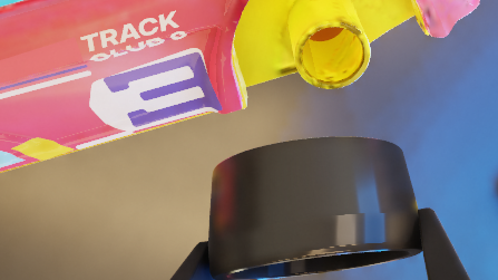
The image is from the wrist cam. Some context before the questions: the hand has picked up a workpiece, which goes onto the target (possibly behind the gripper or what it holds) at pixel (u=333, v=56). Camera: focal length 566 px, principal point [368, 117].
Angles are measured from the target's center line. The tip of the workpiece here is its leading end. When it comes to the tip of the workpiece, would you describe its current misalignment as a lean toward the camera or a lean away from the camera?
Toward
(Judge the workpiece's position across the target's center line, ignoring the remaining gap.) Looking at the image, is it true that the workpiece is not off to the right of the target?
Yes
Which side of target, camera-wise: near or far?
Far.
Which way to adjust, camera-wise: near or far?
Near.
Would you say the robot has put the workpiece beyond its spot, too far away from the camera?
Yes
